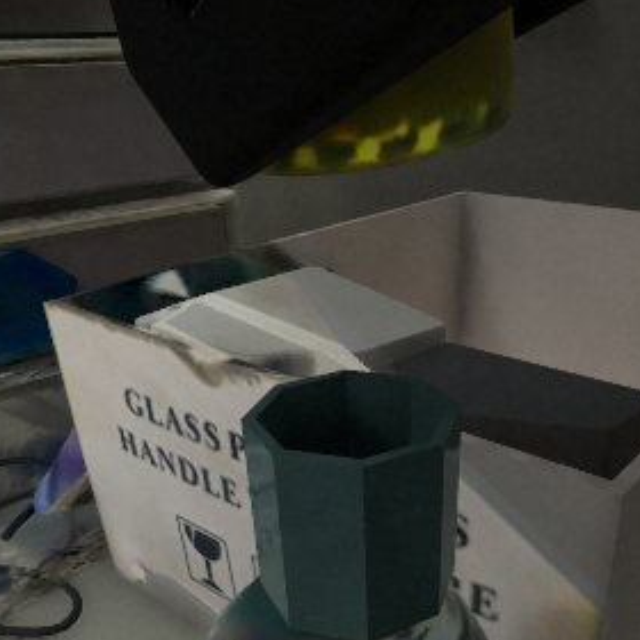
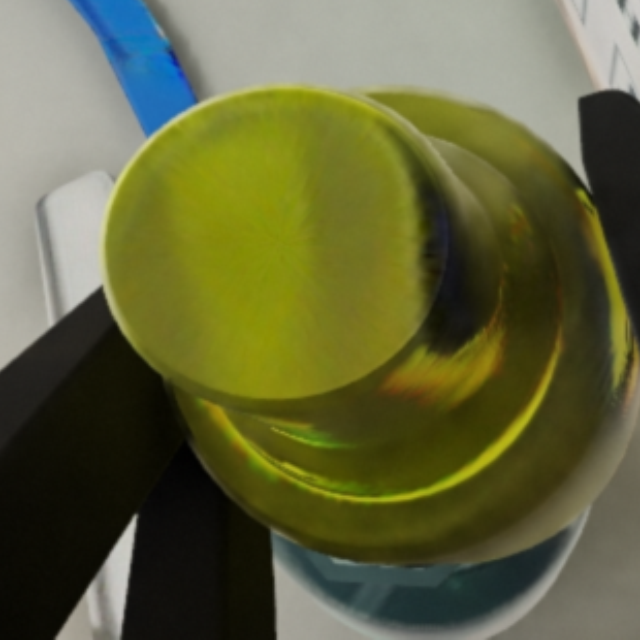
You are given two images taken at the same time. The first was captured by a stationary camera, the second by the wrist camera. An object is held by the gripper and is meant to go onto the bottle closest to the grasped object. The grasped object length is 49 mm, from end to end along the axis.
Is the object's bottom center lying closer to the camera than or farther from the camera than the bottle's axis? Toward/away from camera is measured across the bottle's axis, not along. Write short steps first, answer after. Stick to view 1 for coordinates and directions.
Bottom at (364, 136), bottle at (353, 412)
Gap along the axis ≈ 26.3 mm
Pushed straight on, it lands at (370, 385)
Its miss has a component of 26.1 px farther from the camera
Scale that way ≈ 3.77 px/mm
Offset = 26.1 / 3.77 = 6.9 mm
=> farther
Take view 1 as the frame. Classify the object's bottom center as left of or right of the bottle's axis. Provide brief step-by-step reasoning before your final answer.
Bottom at (364, 136), bottle at (353, 412)
Gap along the axis ≈ 26.3 mm
Pushed straight on, it lands at (370, 385)
Its miss has a component of 17.6 px right
Scale that way ≈ 8.98 px/mm
Offset = 17.6 / 8.98 = 2.0 mm
=> right
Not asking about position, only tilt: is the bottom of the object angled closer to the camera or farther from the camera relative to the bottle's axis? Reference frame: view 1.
farther
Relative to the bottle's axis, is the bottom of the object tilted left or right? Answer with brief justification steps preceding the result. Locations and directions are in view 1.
Bottom at (364, 136)
10 mm back along its center line: (349, 17)
If it were straight, that would be at (362, 16)
The difference has a component of 12.8 px left
At about 11.08 px/mm, that's 12.8 / 11.08 = 1.2 mm
Its back end leans asin(1.2 / 10) = 7° that way, so its bottom points right
=> right
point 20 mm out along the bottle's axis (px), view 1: (346, 219)
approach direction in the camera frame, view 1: [0.02, 0.86, 0.51]
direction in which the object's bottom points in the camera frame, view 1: [0.13, 0.81, 0.58]
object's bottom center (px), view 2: (442, 355)
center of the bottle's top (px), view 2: (388, 450)
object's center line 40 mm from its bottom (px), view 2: (317, 275)
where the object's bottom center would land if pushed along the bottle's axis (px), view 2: (447, 391)
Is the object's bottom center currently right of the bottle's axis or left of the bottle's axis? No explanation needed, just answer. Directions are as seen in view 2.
right
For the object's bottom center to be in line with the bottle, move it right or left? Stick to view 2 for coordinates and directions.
left
